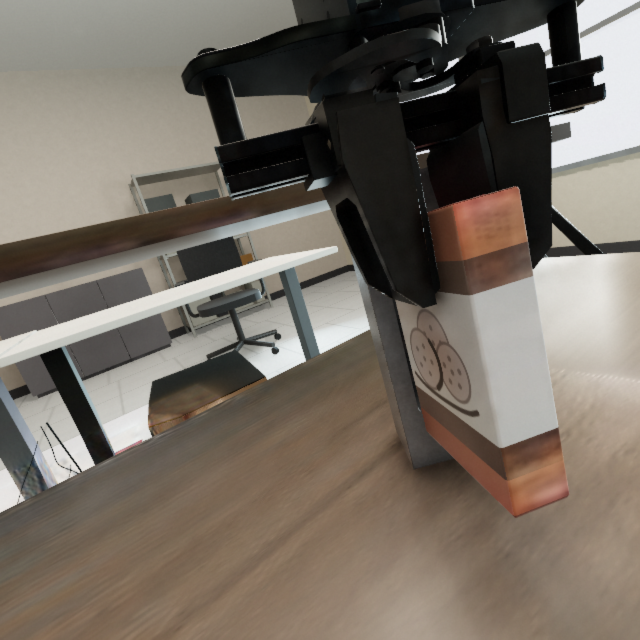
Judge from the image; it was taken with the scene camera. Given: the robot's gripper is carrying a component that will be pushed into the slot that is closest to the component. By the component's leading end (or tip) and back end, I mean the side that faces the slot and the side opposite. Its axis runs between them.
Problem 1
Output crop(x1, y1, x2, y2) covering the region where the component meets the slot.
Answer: crop(280, 120, 600, 440)
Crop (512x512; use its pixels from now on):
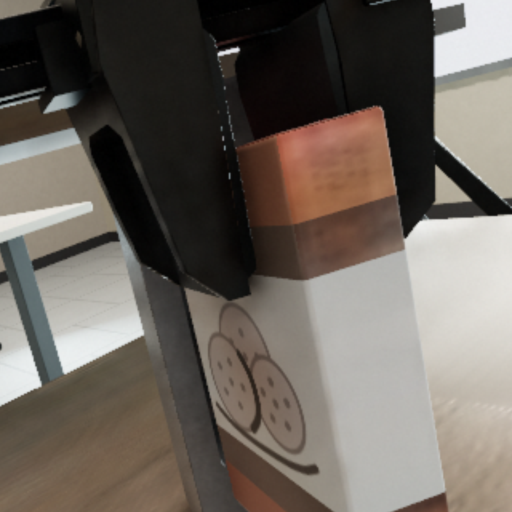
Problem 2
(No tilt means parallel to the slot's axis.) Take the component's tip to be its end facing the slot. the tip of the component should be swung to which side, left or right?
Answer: right
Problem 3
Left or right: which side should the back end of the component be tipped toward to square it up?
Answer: Left
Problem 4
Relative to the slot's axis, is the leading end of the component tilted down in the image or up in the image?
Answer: Down
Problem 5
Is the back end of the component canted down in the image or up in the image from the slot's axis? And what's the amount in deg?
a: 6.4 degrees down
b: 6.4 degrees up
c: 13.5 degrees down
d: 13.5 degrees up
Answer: b
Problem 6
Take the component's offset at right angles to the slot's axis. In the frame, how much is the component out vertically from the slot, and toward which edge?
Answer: 1 mm, toward the top edge
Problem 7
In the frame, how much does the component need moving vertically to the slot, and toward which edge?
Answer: 1 mm, toward the bottom edge
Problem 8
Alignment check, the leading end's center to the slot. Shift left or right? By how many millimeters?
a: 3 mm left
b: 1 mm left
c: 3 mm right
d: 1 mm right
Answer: c
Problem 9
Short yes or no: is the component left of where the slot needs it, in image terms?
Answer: Yes
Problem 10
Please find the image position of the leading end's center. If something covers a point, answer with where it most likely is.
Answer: (230, 337)
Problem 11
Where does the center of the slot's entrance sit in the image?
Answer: (224, 324)
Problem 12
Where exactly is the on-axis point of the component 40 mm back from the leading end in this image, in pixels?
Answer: (349, 382)
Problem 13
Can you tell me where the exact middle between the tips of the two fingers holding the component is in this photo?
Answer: (273, 272)
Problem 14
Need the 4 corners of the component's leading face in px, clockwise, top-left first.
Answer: (156, 174), (225, 155), (296, 480), (234, 502)
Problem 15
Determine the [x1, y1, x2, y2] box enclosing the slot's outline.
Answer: [153, 156, 285, 469]
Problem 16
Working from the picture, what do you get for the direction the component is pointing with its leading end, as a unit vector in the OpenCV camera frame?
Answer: [-0.16, -0.14, 0.98]
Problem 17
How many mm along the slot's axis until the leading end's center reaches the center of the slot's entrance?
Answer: 14 mm
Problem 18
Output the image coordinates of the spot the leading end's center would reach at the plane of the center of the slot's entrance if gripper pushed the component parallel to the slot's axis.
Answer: (211, 320)
